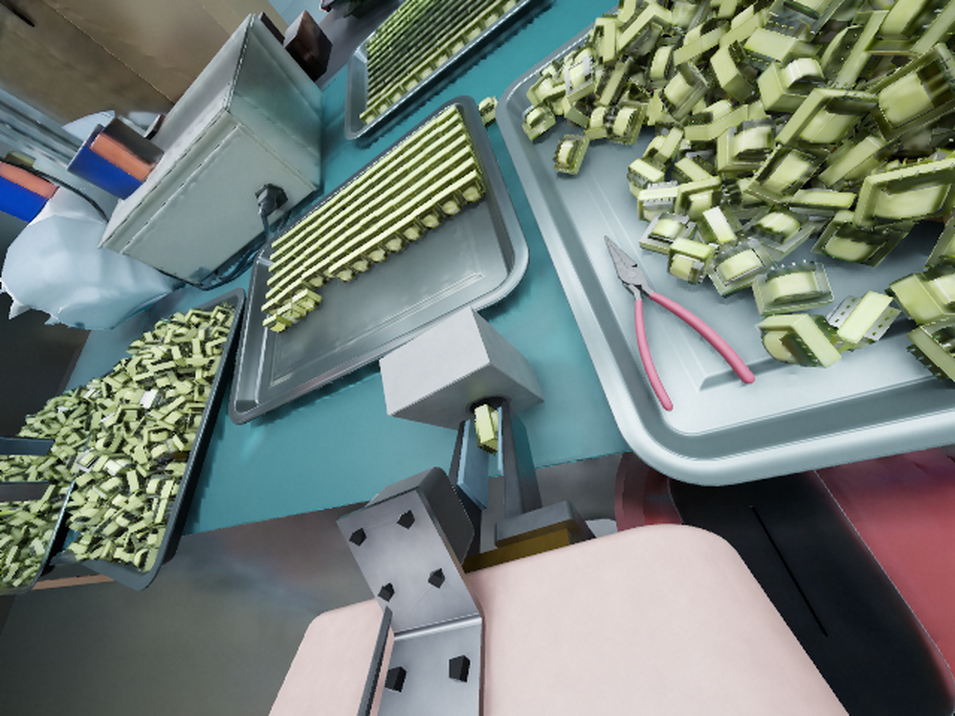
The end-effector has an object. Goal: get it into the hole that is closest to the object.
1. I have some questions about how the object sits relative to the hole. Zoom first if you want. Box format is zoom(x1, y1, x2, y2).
zoom(410, 350, 560, 500)
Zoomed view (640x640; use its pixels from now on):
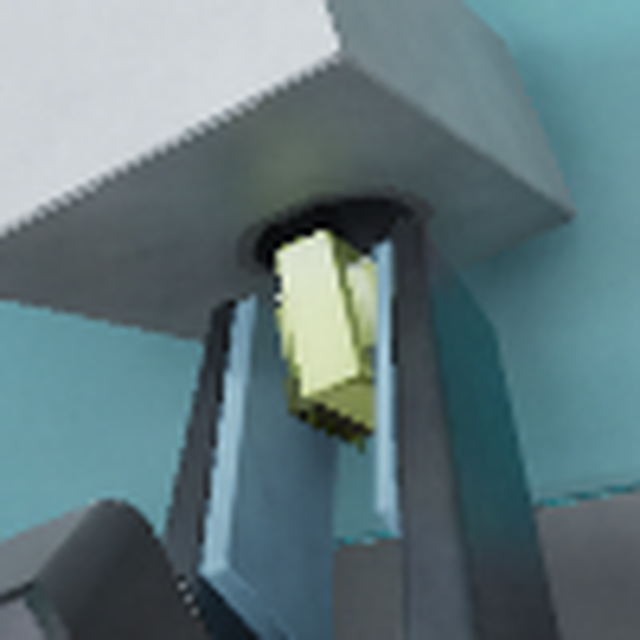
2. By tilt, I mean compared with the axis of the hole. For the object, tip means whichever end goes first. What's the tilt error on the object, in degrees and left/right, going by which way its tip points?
5° right
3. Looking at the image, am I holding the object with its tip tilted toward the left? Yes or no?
No
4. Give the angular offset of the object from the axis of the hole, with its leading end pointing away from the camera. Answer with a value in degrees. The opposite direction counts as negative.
+9
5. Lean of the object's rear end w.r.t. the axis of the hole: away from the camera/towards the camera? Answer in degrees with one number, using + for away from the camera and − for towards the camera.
-9
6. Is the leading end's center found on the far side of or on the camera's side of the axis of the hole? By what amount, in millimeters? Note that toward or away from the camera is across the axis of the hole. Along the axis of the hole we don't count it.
Hard to tell from this view: somewhere between 11.0 mm to the camera's side and 1.0 mm to the far side. I'd look again from closer, or from another side.
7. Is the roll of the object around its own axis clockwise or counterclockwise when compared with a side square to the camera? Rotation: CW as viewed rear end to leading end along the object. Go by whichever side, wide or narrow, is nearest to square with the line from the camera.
counterclockwise
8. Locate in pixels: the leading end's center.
(345, 269)
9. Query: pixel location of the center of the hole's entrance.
(335, 236)
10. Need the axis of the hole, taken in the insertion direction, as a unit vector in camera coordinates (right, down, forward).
[-0.28, -0.84, 0.47]
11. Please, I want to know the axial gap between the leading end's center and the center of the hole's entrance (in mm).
6.1
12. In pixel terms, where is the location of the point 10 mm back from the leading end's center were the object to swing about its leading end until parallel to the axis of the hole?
(368, 338)
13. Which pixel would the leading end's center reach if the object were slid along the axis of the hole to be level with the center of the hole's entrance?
(332, 230)
